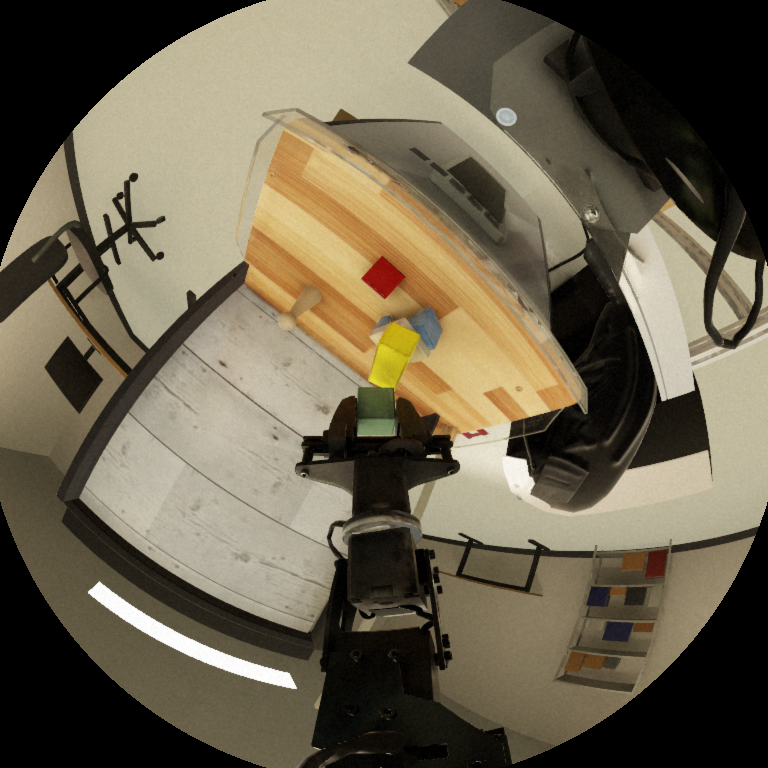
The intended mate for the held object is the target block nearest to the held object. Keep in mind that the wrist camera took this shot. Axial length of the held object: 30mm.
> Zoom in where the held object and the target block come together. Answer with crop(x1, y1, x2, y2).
crop(310, 320, 430, 440)
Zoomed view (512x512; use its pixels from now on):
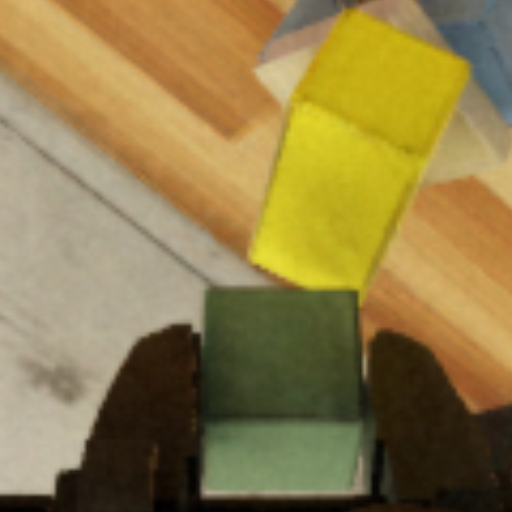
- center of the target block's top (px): (325, 218)
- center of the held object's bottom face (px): (278, 327)
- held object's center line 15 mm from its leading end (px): (280, 392)
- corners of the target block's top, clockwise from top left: (288, 99), (425, 163), (356, 316), (244, 262)
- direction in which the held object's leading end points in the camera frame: [-0.04, -0.80, 0.60]
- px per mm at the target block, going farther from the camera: 2.8
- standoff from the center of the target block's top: 23.6 mm
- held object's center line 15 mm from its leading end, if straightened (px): (246, 387)
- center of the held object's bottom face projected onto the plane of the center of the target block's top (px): (325, 239)

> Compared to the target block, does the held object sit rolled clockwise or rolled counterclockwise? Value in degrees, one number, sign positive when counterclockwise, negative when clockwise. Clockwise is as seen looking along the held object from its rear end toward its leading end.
8

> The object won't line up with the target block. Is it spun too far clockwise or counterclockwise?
It's spun 8° too far counterclockwise.

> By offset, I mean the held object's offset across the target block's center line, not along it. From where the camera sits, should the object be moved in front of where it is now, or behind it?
in front

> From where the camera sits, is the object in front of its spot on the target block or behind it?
behind

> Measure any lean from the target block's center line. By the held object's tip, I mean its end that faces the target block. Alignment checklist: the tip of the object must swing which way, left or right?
right

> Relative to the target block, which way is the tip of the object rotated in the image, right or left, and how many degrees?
Left, 24 degrees

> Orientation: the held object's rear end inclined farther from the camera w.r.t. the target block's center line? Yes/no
no

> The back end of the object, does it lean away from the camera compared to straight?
No
